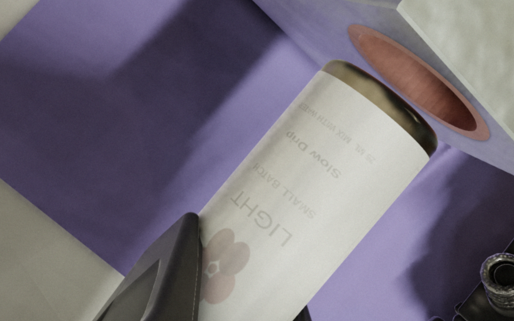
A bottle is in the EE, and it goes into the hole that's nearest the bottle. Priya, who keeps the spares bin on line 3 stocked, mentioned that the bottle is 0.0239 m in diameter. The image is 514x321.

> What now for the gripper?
Shift the bottle 1.9 mm to the right and 1.0 mm further from the camera. Then guide it straight in.

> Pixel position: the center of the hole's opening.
(415,83)

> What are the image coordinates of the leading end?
(386,98)

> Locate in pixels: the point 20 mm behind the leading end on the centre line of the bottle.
(311,188)

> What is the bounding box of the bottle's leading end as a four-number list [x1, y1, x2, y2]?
[333, 54, 442, 142]

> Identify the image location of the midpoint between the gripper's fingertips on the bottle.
(229,275)

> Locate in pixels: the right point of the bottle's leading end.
(441,142)

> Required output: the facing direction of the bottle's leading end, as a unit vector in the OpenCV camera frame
[0.64, -0.77, -0.03]

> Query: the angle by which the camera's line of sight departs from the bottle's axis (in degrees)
80.7

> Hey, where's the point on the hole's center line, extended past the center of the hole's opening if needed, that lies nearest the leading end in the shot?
(394,106)

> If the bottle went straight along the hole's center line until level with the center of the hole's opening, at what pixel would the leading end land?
(407,74)
